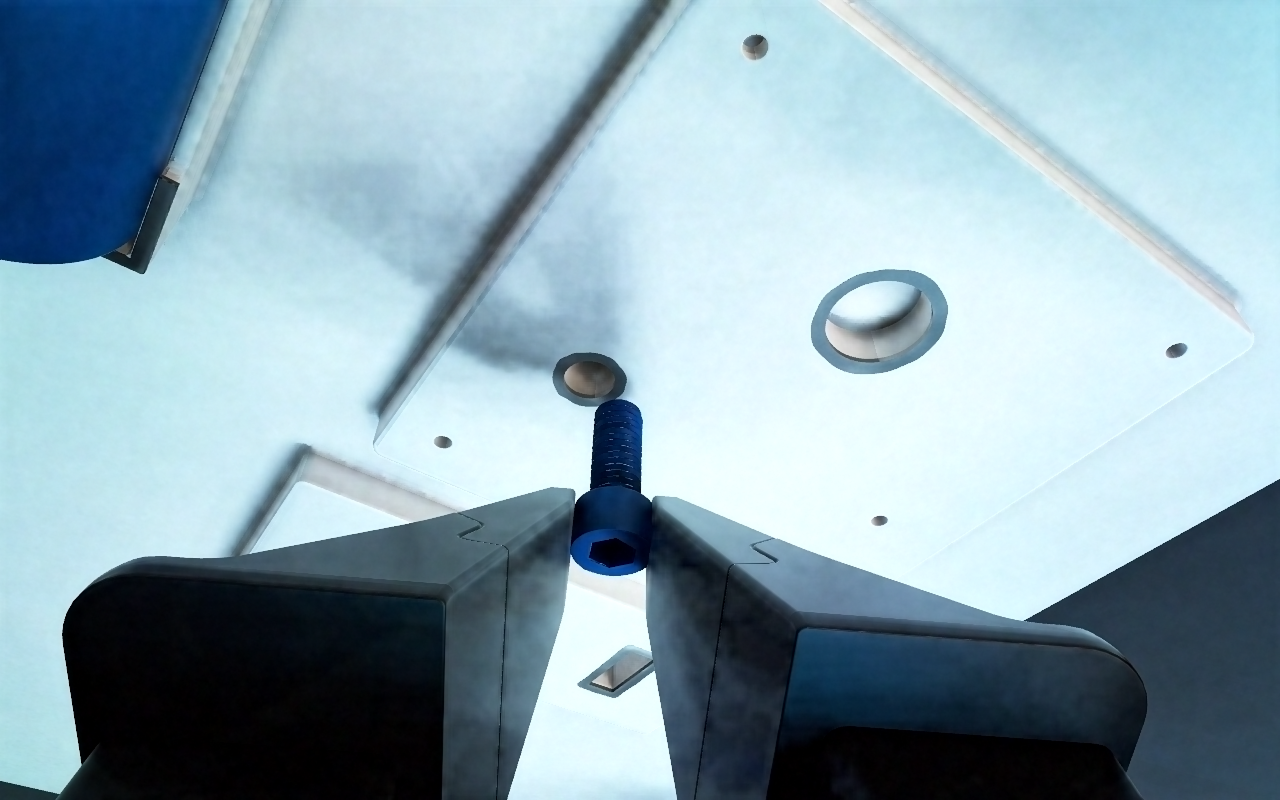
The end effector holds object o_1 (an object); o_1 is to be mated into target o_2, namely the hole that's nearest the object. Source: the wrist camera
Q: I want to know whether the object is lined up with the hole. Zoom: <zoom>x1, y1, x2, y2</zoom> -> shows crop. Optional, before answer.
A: <zoom>450, 320, 720, 590</zoom>
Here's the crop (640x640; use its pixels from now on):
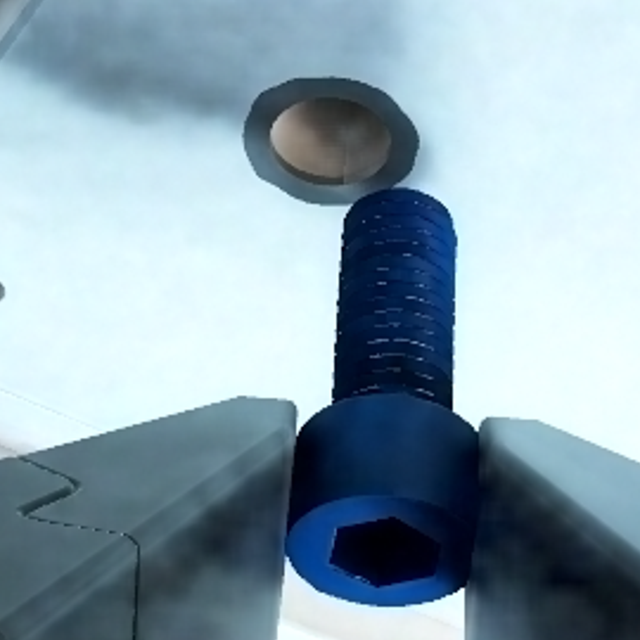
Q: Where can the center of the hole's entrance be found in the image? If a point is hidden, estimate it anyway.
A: (330, 142)
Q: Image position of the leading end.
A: (400, 226)
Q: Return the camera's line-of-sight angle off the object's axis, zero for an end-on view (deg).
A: 48°
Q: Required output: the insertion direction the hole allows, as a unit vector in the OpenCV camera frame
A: [0.01, -0.70, 0.71]
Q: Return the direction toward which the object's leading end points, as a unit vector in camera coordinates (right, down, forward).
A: [0.02, -0.73, 0.68]
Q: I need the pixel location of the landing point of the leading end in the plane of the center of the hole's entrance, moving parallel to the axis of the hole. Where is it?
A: (401, 175)
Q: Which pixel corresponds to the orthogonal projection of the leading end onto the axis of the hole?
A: (326, 193)
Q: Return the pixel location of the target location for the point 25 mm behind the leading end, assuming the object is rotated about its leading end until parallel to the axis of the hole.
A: (391, 506)
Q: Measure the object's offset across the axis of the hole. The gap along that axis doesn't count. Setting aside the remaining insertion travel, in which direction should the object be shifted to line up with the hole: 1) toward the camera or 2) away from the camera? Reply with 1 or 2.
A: 1
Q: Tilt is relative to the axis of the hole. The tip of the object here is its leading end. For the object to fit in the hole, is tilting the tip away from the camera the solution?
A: Yes
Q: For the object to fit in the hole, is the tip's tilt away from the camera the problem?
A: No
